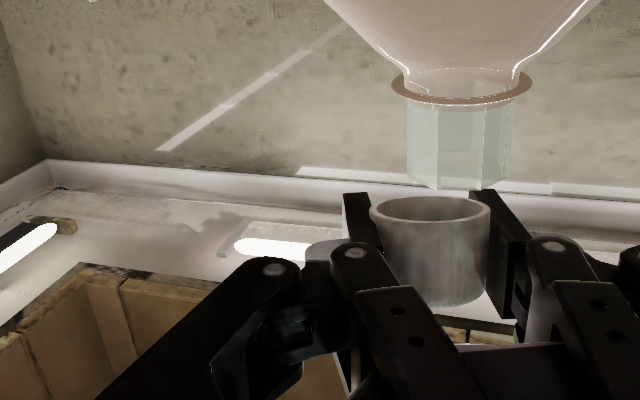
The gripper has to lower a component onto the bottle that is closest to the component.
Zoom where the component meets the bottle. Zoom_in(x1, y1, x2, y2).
zoom_in(270, 80, 580, 390)
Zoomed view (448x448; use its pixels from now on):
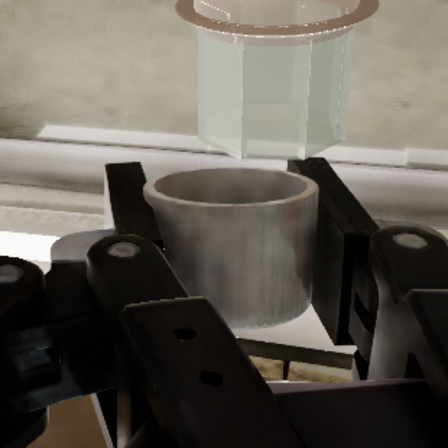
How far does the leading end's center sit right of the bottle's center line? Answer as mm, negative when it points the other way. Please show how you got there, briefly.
Leading end at (229, 183), bottle at (268, 127)
Gap along the axis ≈ 10.6 mm
Pushed straight on, it lands at (230, 131)
Its miss has a component of 37.8 px left
Scale that way ≈ 5.67 px/mm
Offset = 37.8 / 5.67 = 6.7 mm
=> -6.7
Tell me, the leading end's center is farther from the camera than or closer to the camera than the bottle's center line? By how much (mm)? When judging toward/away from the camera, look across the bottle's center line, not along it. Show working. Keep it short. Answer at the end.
Leading end at (229, 183), bottle at (268, 127)
Gap along the axis ≈ 10.6 mm
Pushed straight on, it lands at (230, 131)
Its miss has a component of 4.3 px closer to the camera
Scale that way ≈ 2.34 px/mm
Offset = 4.3 / 2.34 = 1.8 mm
=> 1.8 mm closer
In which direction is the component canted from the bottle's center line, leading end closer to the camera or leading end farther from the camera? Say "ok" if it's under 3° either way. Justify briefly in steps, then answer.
Leading end at (229, 183)
20 mm back along its center line: (228, 284)
If it were straight, that would be at (228, 272)
The difference has a component of 15.2 px closer to the camera
At about 2.98 px/mm, that's 15.2 / 2.98 = 5.1 mm
Its back end leans asin(5.1 / 20) = 15° that way, so its leading end points farther from the camera
=> Farther
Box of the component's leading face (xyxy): [143, 164, 318, 205]
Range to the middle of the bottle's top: 15.1 cm
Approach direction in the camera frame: [-0.08, -0.88, -0.46]
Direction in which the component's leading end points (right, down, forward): [-0.03, -0.97, -0.23]
